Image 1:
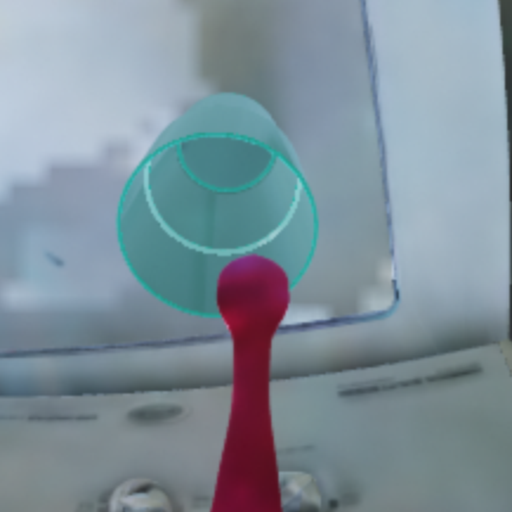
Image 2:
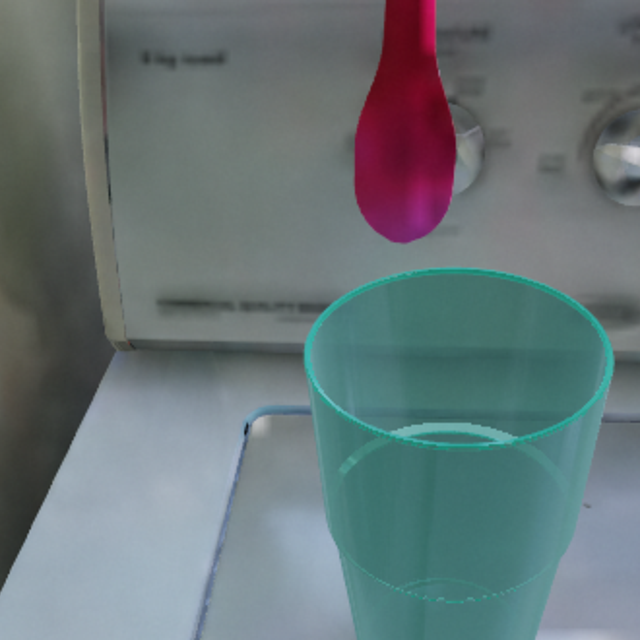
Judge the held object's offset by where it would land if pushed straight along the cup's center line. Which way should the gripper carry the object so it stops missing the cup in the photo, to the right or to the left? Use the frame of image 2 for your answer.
It should carry it to the right.
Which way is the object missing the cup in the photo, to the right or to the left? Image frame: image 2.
It's missing it to the left.
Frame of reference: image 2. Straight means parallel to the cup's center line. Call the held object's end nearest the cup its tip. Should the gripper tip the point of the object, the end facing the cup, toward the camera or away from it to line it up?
Away from it
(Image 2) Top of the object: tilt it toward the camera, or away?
Toward
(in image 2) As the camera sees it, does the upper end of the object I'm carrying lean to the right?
Yes
